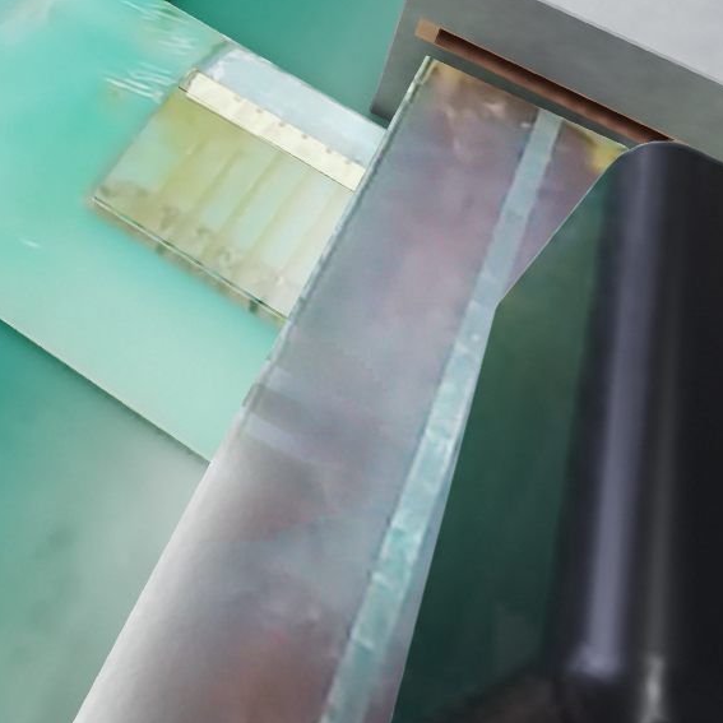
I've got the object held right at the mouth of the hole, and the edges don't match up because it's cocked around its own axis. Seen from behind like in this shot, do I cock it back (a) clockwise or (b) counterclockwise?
b

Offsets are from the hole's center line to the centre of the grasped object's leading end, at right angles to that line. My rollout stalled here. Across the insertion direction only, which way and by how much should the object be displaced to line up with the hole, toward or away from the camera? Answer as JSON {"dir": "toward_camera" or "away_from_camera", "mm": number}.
{"dir": "toward_camera", "mm": 6}

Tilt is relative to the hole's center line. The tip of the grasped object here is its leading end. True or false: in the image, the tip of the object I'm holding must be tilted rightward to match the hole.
True

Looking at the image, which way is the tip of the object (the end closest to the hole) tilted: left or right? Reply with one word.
left

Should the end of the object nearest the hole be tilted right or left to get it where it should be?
right

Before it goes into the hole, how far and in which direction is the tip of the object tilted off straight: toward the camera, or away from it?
11.4° away from the camera

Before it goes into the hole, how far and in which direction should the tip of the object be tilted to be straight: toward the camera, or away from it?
11.4° toward the camera

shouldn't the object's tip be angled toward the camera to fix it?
yes

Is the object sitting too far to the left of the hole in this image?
Yes

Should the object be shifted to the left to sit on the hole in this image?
No

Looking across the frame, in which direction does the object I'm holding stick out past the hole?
To the left.
